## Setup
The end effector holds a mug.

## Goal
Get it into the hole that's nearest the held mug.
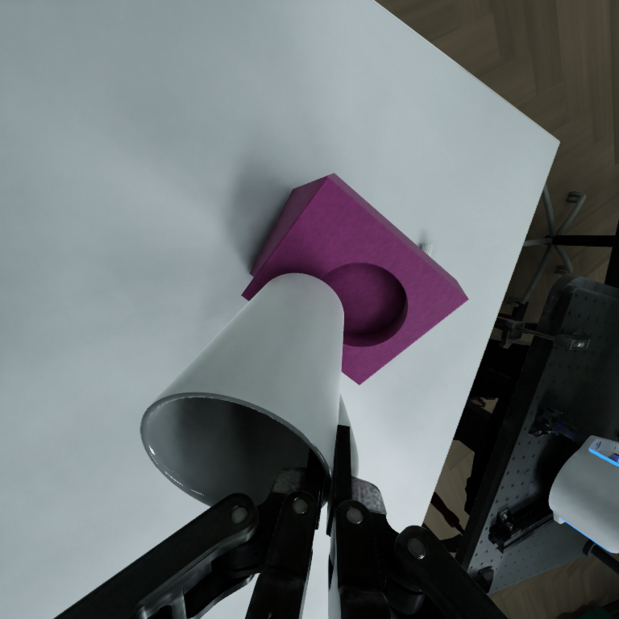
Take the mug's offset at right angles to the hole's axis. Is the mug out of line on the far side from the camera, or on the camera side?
On the far side from the camera, 15.6 mm.

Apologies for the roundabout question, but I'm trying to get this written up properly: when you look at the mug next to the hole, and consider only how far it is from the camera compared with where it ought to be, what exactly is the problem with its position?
It's too far from the camera

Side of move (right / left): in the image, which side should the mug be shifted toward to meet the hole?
Right

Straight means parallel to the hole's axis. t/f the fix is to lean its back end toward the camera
true

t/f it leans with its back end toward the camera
false
